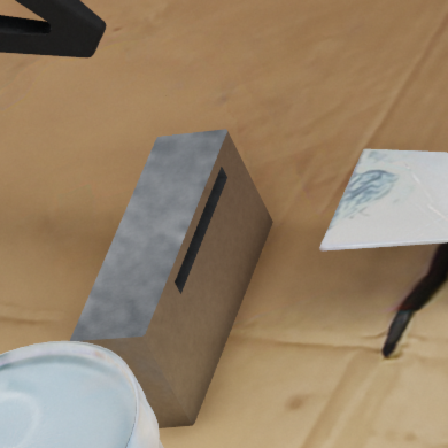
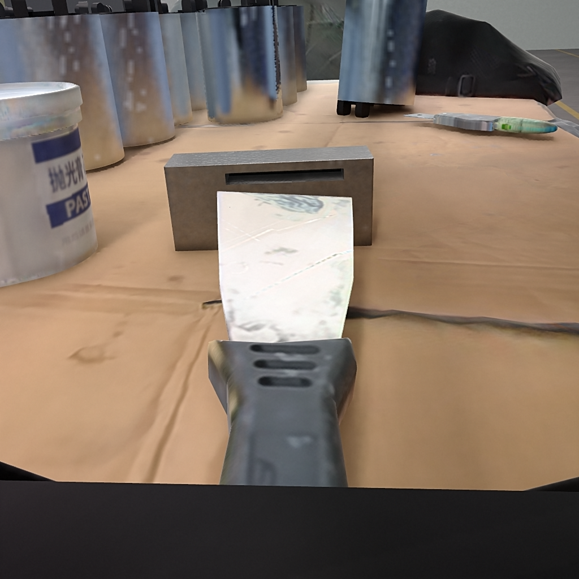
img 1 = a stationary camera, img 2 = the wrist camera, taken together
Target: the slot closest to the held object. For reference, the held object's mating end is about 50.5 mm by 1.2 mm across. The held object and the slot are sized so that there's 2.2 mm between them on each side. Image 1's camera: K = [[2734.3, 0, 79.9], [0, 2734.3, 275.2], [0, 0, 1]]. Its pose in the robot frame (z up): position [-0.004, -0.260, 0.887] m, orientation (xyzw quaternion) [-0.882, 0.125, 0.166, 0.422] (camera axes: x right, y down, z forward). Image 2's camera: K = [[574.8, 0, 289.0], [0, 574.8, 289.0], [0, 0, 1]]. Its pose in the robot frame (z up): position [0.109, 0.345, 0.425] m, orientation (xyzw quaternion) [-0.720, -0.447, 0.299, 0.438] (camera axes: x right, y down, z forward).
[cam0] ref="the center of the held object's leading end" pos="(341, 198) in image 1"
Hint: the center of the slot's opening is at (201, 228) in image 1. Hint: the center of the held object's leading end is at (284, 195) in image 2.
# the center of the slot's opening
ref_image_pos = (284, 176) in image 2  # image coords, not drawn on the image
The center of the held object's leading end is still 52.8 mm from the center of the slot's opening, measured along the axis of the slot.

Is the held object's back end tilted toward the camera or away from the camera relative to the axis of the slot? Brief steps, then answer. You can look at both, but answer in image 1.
Leading end at (341, 198)
30 mm back along its center line: (432, 198)
If it were straight, that would be at (429, 190)
The difference has a component of 2.6 px away from the camera
At about 1.24 px/mm, that's 2.6 / 1.24 = 2.1 mm
Its back end leans asin(2.1 / 30) = 4° that way, so its leading end points toward the camera
So: Away
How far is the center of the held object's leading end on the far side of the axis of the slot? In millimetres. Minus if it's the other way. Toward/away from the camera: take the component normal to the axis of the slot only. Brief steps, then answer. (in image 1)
Image 1: leading end at (341, 198), slot at (201, 228)
Image 2: leading end at (284, 195), slot at (284, 176)
Let g be the gap along the axis, d the offset away from image 1's camera, and s the offset downward in image 1
s ≈ -5.4 mm
In image 1 it looks 45.0 mm out along the axis: 0.89 g + 0.46 d = 45.0
In image 2 it looks 0.1 mm across the axis (right is positive): 0.78 d - 0.62 s = 0.1
Solving: g = 52.7 mm, d = -4.2 mm
So: -4.2
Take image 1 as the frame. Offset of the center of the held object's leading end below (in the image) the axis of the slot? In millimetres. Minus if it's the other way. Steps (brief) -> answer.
Leading end at (341, 198), slot at (201, 228)
Gap along the axis ≈ 52.8 mm
Pushed straight in, it lands at (194, 212)
Its miss has a component of 16.7 px up in the image
Scale that way ≈ 3.06 px/mm
Offset = 16.7 / 3.06 = 5.5 mm
So: -5.5
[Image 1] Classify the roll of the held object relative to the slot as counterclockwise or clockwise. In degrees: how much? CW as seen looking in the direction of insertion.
5° clockwise
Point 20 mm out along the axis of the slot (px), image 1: (256, 223)
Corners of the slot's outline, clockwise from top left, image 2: (224, 173), (343, 168), (343, 180), (225, 185)
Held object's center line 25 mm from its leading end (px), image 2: (284, 224)
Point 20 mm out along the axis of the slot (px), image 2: (284, 188)
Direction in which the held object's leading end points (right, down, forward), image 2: [0.00, -0.54, 0.84]
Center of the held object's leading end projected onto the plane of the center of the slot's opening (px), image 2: (284, 161)
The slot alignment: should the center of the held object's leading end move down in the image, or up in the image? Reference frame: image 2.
Down
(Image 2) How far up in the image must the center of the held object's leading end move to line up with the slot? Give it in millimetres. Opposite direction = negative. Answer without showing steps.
-6.9
